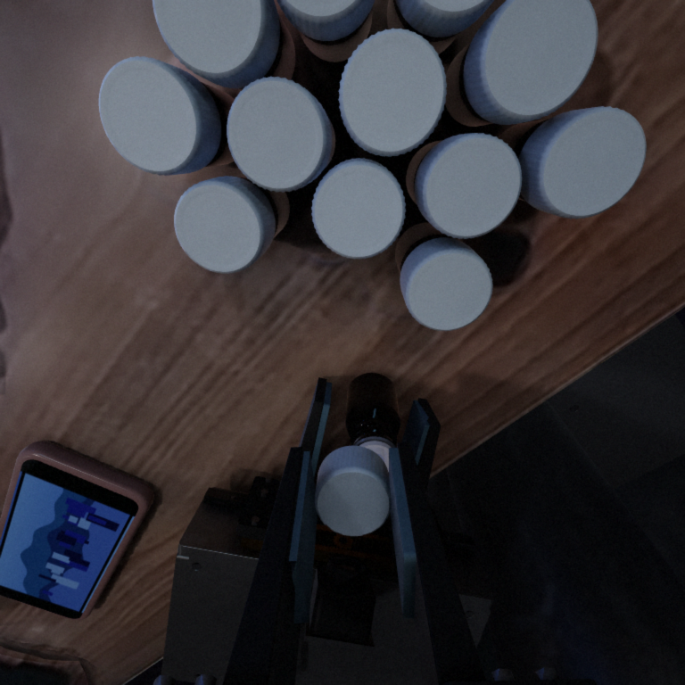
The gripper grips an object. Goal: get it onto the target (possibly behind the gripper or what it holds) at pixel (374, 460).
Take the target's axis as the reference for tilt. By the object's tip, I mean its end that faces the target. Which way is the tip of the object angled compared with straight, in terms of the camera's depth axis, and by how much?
Away from the camera, 15°
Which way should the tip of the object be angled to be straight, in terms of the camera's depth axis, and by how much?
Toward the camera, 15°
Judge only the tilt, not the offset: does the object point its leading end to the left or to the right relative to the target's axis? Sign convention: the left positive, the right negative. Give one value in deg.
+1
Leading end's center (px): (353, 478)
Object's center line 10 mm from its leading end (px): (353, 493)
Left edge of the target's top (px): (353, 460)
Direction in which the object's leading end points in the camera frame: [0.03, -0.21, 0.98]
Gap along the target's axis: 9.1 mm
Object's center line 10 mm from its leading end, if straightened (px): (352, 499)
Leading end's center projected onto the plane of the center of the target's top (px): (353, 460)
